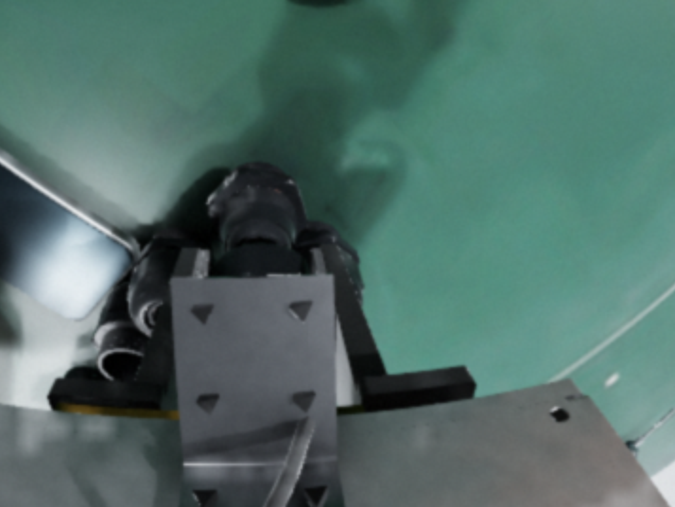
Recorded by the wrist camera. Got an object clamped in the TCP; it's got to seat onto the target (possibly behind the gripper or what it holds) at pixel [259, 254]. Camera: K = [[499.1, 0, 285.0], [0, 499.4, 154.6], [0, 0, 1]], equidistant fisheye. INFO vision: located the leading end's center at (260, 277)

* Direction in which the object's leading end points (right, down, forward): [-0.07, -0.57, 0.82]
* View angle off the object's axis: 49°
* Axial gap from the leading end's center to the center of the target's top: 7.3 mm
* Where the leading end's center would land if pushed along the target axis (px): (259, 264)
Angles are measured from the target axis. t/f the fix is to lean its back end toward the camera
true
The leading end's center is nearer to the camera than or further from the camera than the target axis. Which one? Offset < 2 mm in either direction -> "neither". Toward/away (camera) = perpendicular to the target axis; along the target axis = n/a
Further
